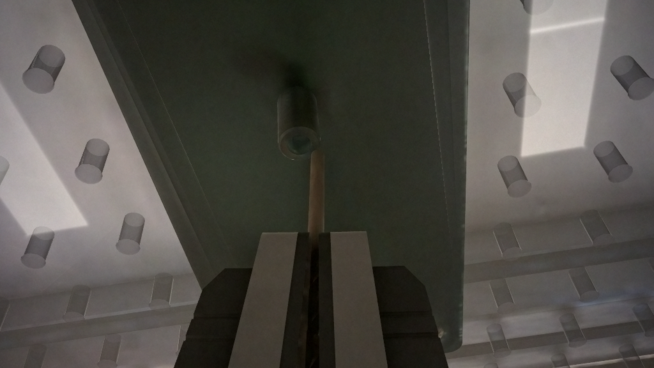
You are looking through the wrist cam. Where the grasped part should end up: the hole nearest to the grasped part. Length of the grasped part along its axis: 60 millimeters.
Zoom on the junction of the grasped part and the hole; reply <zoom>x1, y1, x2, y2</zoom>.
<zoom>200, 110, 400, 310</zoom>
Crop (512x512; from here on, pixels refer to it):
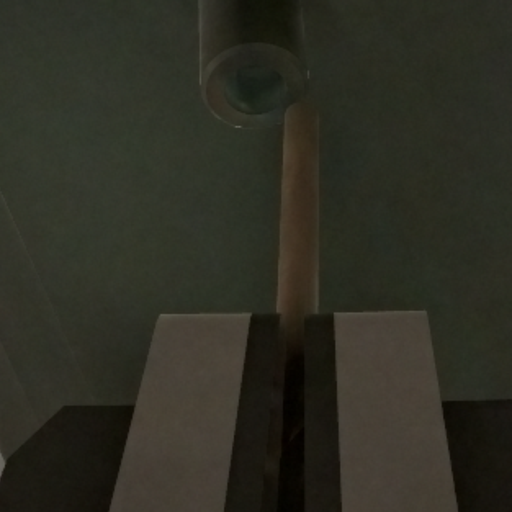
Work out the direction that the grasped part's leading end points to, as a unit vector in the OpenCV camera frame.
[0.00, -0.57, 0.82]
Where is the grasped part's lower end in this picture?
(301, 114)
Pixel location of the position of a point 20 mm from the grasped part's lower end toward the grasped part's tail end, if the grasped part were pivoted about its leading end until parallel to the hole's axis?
(320, 314)
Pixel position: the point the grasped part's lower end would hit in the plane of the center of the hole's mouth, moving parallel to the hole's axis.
(300, 97)
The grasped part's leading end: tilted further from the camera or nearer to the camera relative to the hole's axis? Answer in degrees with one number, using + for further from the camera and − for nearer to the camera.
7
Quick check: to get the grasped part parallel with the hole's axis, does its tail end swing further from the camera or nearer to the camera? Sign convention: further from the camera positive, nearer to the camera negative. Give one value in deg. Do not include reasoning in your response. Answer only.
7
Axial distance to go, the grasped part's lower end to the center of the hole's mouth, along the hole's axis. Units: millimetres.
2.0 mm
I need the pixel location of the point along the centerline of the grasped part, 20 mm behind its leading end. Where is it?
(297, 284)
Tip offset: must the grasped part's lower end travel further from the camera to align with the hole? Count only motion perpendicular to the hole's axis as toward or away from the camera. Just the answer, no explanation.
no
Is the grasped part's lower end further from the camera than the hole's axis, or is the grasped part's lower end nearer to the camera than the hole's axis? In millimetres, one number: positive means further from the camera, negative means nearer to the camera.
1.0
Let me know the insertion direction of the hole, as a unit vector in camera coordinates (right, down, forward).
[-0.07, -0.66, 0.75]
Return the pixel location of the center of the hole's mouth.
(255, 90)
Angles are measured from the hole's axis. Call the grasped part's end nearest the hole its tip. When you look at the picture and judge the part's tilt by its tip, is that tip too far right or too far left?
The tip is too far right.
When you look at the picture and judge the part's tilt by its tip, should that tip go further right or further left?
The tip should go further left.
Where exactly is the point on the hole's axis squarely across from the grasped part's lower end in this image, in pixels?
(256, 107)
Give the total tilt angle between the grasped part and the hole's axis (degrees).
8 degrees
